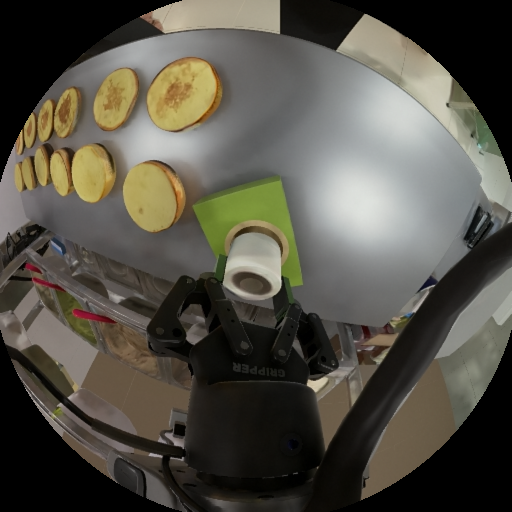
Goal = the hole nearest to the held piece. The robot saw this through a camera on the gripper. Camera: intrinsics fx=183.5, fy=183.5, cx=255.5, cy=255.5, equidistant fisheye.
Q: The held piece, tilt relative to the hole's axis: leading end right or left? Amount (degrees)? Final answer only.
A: left, 3.0 degrees
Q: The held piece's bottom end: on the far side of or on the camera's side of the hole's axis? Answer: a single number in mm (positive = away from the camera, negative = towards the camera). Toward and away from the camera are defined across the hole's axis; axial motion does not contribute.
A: -1
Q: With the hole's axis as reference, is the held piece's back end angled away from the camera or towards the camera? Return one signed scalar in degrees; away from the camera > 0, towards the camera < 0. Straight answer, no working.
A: 9.4
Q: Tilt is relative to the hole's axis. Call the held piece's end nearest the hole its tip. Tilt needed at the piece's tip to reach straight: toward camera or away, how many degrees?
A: Away, 9.4°
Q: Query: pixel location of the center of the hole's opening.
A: (256, 249)
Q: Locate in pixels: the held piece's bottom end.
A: (255, 252)
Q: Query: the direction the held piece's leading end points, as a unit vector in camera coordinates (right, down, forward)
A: [0.07, -0.70, 0.71]
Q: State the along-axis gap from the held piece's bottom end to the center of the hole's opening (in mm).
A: 6 mm
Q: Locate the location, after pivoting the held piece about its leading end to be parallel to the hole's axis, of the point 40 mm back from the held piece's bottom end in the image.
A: (250, 275)
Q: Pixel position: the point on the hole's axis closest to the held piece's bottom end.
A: (255, 252)
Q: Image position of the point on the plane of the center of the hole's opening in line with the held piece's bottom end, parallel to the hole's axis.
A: (255, 249)
